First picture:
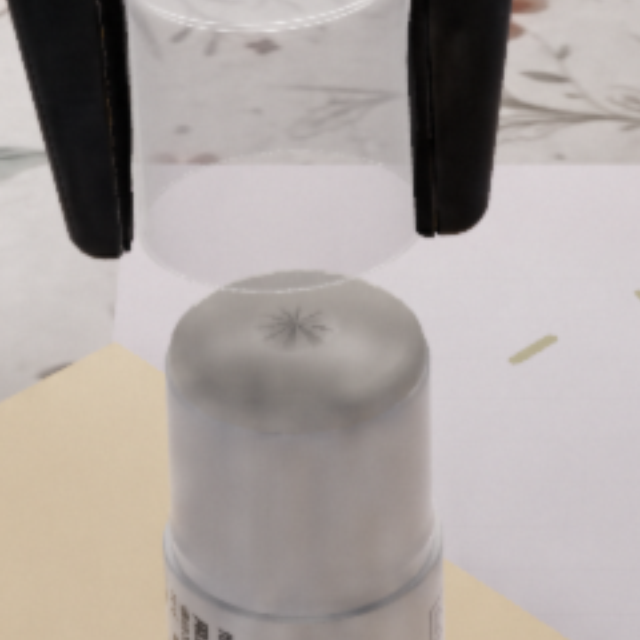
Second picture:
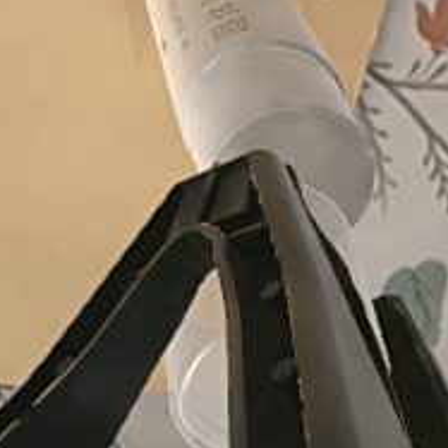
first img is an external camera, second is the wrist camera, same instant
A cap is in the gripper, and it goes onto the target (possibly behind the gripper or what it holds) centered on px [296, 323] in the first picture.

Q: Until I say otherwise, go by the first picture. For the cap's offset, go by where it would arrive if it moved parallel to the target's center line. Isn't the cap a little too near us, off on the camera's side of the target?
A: No
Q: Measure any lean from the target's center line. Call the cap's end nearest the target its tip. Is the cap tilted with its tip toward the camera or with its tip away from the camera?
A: It's tilted 5° with its tip toward the camera.
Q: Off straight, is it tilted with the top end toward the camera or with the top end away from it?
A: Top away
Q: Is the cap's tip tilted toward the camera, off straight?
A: Yes.
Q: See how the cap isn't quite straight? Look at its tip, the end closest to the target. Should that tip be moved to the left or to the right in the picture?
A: Left
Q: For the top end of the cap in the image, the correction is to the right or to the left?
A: right
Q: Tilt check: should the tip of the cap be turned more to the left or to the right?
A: left
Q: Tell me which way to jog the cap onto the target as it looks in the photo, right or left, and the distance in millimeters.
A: Right, 0.9 millimeters
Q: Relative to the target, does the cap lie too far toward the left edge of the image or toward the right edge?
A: It lies too far toward the left edge.
